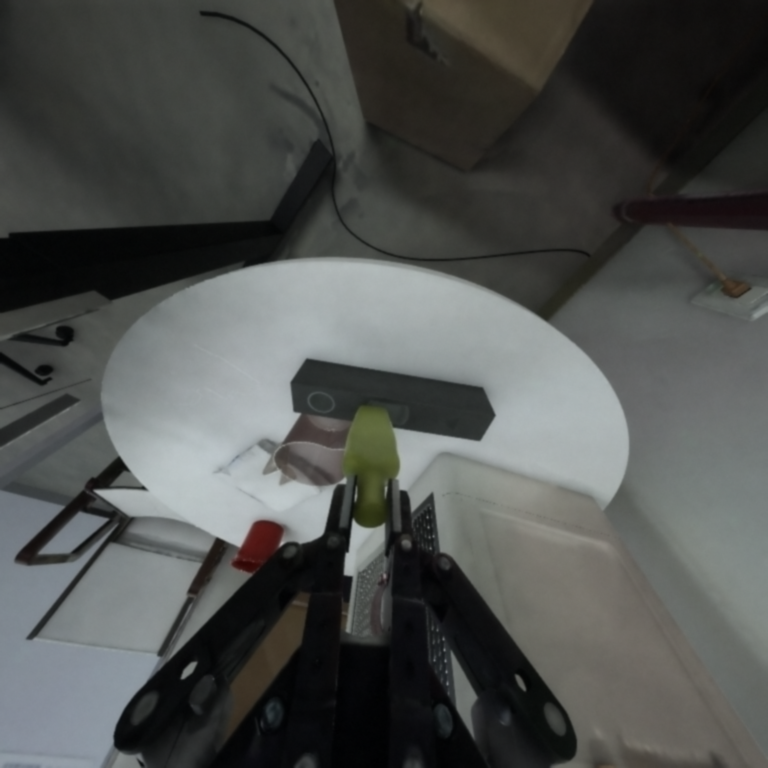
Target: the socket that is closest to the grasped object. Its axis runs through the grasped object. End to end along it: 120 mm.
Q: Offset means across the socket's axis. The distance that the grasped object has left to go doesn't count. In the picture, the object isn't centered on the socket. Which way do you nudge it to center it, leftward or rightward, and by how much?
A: Rightward, 16 mm

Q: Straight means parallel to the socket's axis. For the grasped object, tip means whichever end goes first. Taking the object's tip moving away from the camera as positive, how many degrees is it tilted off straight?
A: 15.5°

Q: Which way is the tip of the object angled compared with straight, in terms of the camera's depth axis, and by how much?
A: Away from the camera, 15.5°

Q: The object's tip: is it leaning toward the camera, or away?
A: away

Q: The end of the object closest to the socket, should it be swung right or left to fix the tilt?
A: It should be swung right.

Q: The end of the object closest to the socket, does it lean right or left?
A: It leans left.
